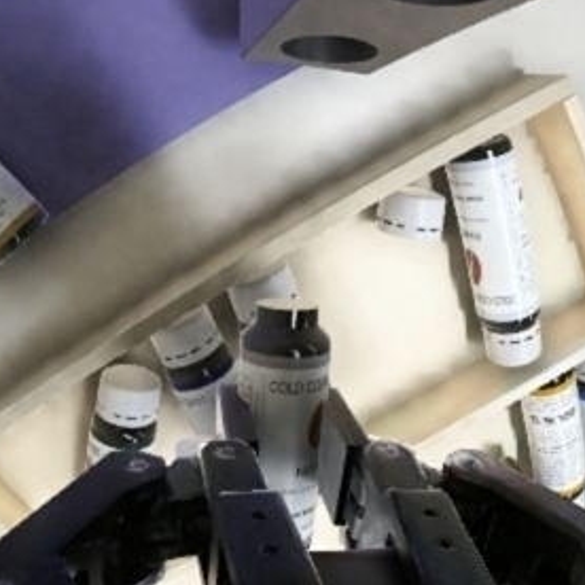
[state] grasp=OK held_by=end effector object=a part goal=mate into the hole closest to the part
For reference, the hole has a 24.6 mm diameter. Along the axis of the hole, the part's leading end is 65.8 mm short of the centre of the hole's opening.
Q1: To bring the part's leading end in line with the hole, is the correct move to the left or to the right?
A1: right

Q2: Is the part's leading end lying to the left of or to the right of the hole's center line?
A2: left

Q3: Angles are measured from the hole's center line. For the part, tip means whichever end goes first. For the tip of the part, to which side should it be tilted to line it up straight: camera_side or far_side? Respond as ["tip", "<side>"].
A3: ["tip", "far_side"]

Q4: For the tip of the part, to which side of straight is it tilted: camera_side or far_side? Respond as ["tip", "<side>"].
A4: ["tip", "camera_side"]

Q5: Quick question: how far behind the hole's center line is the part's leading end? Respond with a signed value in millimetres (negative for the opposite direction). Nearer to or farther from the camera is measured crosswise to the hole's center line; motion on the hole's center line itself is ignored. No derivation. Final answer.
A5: 0.1

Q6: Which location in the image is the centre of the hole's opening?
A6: (329, 50)

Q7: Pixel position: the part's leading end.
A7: (287, 303)

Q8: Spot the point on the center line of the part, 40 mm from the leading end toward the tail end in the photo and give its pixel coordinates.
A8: (279, 449)

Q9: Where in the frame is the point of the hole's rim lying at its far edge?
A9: (328, 62)

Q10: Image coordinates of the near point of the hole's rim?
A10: (330, 35)

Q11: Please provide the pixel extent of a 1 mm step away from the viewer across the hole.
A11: 1.1

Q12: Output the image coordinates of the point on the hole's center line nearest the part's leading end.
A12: (323, 306)

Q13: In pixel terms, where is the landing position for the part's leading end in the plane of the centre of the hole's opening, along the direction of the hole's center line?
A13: (292, 48)

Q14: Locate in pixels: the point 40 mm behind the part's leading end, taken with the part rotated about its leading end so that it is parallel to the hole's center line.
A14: (277, 453)
